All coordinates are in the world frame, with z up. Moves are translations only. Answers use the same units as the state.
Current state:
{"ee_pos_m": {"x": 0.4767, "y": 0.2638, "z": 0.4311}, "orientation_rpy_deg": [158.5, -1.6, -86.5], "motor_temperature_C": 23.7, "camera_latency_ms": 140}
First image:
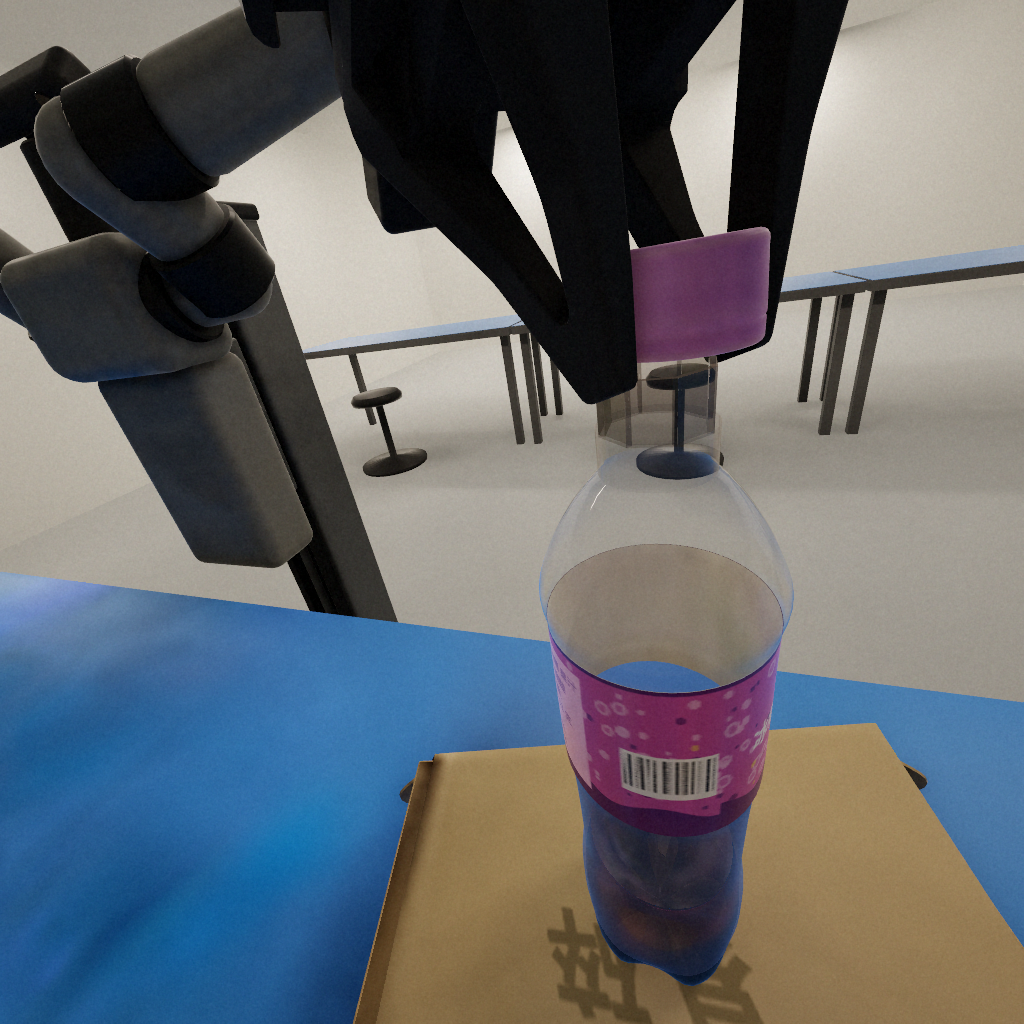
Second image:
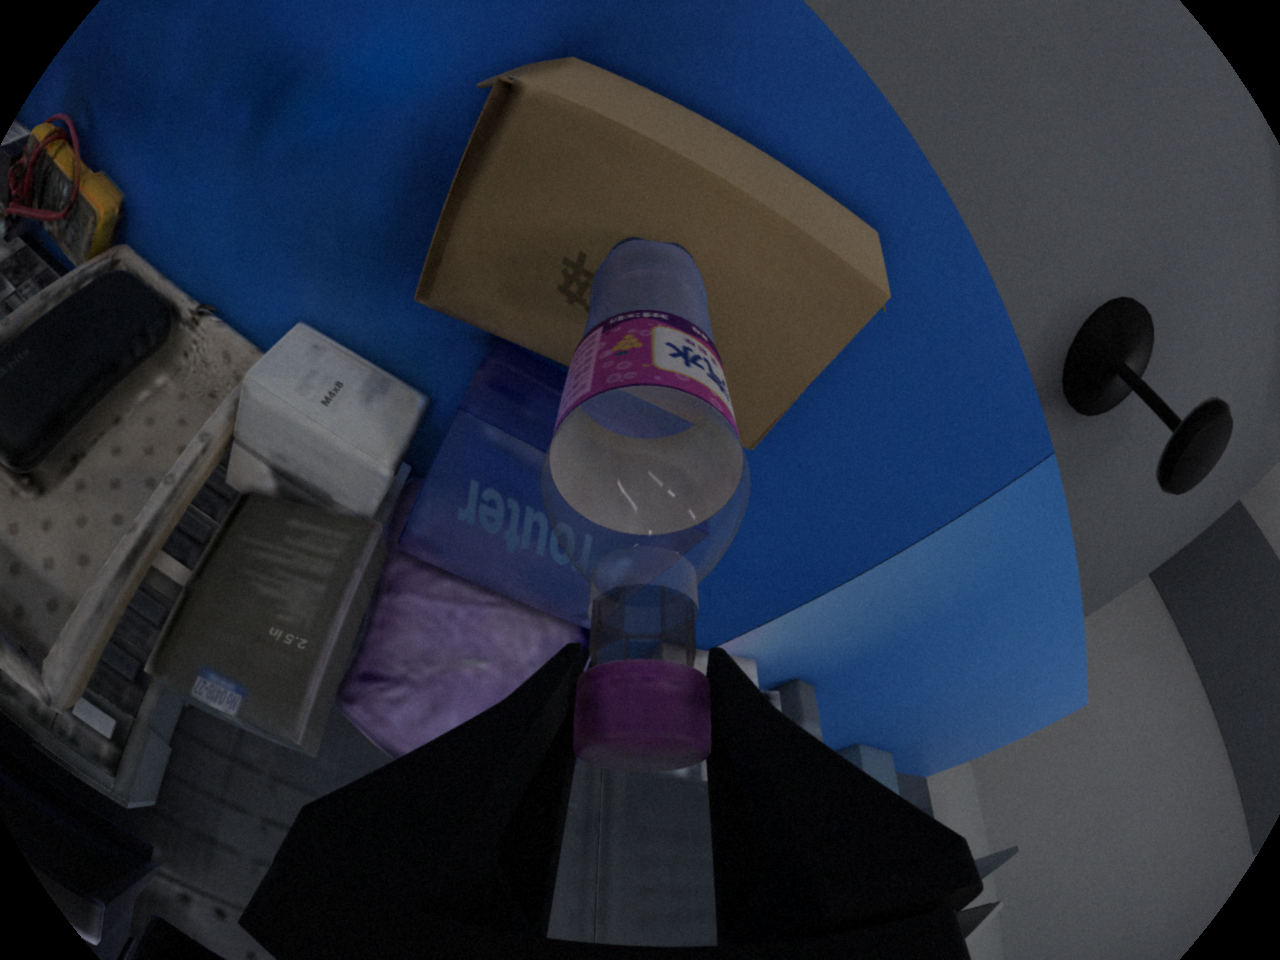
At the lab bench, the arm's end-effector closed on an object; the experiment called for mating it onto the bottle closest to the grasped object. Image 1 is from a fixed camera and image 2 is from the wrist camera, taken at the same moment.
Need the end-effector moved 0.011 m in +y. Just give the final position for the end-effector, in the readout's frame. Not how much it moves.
{"x": 0.4767, "y": 0.2748, "z": 0.4311}

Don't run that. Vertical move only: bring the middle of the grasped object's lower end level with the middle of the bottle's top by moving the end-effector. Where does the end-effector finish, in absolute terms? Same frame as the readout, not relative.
{"x": 0.4767, "y": 0.2638, "z": 0.4267}
